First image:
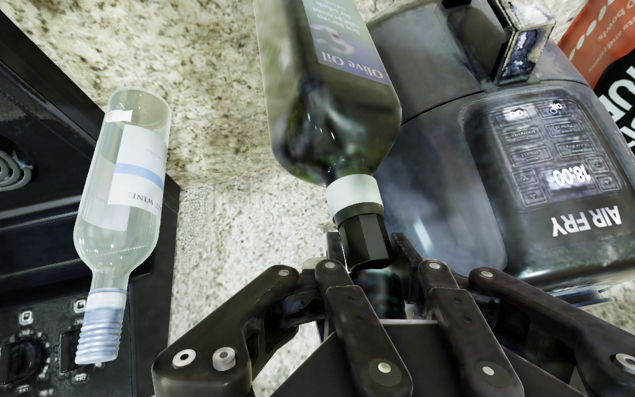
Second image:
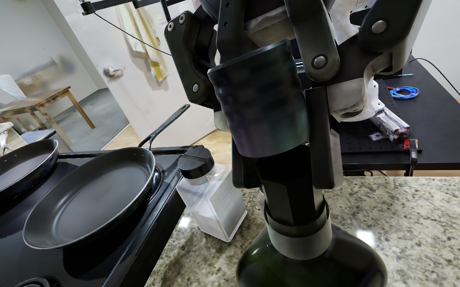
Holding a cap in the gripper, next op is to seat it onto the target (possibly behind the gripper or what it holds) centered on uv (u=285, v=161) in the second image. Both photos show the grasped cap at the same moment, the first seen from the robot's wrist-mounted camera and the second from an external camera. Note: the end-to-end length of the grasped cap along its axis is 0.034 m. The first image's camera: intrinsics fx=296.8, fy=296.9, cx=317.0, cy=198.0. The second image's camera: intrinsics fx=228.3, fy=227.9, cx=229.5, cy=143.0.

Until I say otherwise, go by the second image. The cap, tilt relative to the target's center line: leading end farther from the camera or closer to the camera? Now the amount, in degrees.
13° closer
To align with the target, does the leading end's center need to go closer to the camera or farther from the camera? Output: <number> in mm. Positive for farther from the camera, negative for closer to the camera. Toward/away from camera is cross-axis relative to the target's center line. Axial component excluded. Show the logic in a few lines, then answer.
The second image: leading end at (273, 137), target at (285, 161)
The first image: leading end at (369, 283), target at (371, 266)
Let g be the gap along the axis, d the offset away from the second image's camera, and s the offset to the right in the second image
s ≈ -2.7 mm
In the second image it looks 10.3 mm out along the axis: 0.75 g + 0.66 d + 0.01 s = 10.3
In the first image it looks 7.7 mm out along the axis: 0.97 g - 0.26 d - 0.03 s = 7.7
Solving: g = 9.2 mm, d = 5.2 mm
Answer: -5.2
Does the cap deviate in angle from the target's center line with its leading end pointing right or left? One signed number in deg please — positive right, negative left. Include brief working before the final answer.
Leading end at (273, 137)
30 mm back along its center line: (249, 65)
If it were straight, that would be at (258, 66)
The difference has a component of 8.7 px left
At about 2.9 px/mm, that's 8.7 / 2.9 = 3.0 mm
Its rear end leans asin(3.0 / 30) = 6° that way, so its leading end points right
Answer: 6
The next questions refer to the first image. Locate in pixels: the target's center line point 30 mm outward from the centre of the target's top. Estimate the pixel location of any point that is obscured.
(387, 326)
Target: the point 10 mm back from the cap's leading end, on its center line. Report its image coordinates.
(371, 302)
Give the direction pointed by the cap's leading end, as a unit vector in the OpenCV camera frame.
[0.01, -0.76, 0.65]
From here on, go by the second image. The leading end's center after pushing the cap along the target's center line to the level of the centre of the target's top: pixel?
(277, 155)
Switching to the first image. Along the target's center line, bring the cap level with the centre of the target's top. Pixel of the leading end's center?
(364, 265)
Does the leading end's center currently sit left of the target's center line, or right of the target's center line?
Left
